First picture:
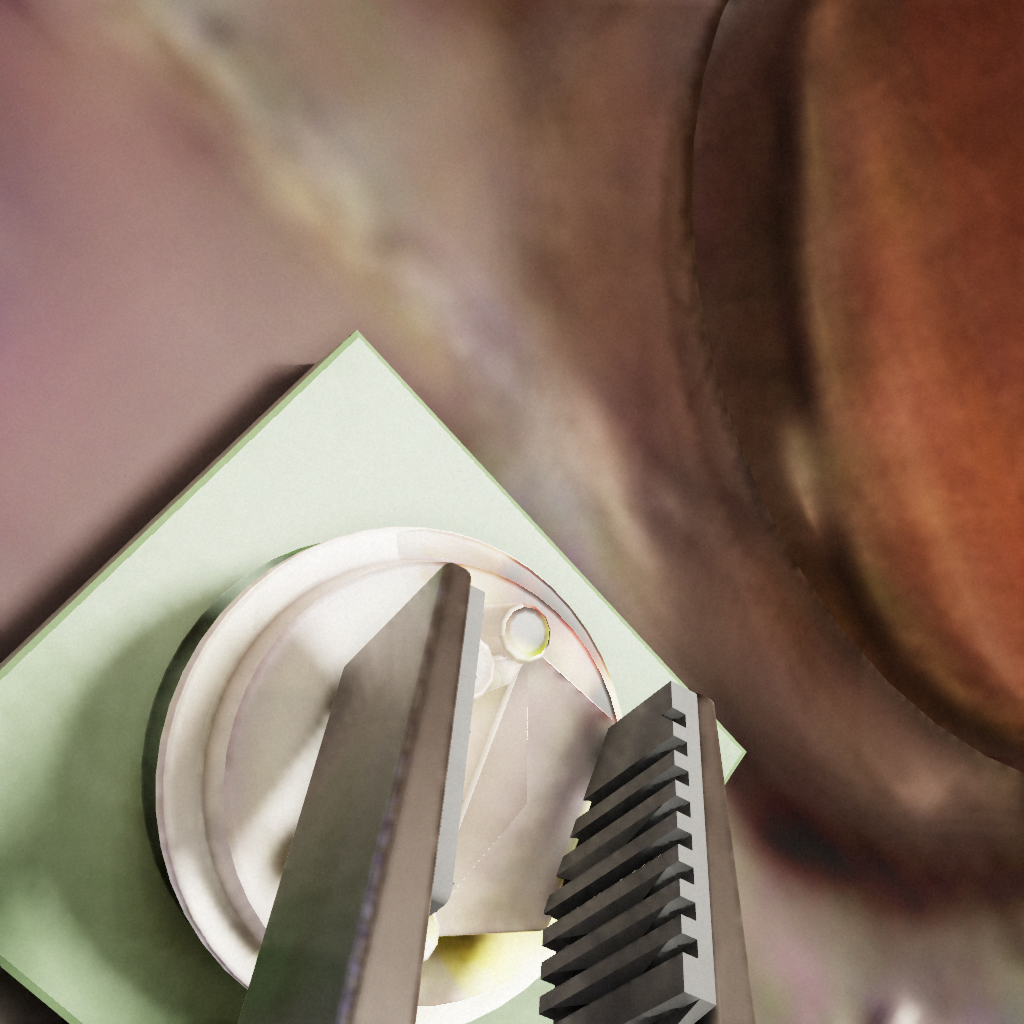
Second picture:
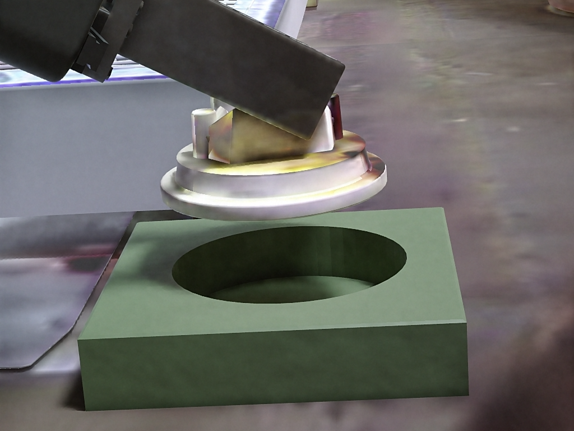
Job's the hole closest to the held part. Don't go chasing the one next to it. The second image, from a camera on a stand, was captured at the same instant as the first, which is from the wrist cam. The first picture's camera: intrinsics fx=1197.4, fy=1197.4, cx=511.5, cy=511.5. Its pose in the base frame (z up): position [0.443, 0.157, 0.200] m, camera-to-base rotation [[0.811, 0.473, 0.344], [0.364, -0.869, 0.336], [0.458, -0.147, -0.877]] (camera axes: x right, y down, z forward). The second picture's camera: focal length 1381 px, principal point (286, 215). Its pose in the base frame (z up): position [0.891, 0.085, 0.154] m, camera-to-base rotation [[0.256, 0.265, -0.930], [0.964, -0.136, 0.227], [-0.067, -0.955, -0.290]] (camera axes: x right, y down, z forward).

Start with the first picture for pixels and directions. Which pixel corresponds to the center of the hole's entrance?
(374, 762)

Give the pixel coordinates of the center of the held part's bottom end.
(404, 772)

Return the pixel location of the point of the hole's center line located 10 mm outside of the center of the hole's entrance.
(398, 764)

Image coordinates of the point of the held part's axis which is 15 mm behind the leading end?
(449, 778)

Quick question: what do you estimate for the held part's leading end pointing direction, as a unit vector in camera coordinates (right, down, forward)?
[-0.46, 0.14, 0.88]

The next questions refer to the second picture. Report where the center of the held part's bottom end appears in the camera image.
(274, 187)

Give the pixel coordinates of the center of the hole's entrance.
(289, 261)

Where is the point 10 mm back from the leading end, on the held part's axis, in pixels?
(271, 155)

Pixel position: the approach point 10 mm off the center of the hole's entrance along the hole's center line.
(286, 230)

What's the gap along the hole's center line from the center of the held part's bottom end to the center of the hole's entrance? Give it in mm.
22 mm

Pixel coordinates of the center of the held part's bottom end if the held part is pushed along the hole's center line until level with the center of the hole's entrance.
(279, 259)

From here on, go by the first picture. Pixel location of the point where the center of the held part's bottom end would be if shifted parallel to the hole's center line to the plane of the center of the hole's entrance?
(349, 766)

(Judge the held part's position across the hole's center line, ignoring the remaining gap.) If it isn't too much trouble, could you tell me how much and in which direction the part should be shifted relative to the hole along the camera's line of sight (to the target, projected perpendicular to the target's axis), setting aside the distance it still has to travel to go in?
4 mm away from the camera

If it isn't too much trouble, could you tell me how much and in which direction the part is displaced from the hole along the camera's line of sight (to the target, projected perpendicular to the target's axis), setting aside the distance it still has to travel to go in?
4 mm toward the camera

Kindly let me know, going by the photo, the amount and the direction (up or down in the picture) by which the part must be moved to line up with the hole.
Up, 1 mm

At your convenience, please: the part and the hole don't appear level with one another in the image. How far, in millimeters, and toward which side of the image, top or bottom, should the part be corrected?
Toward the top, 1 mm
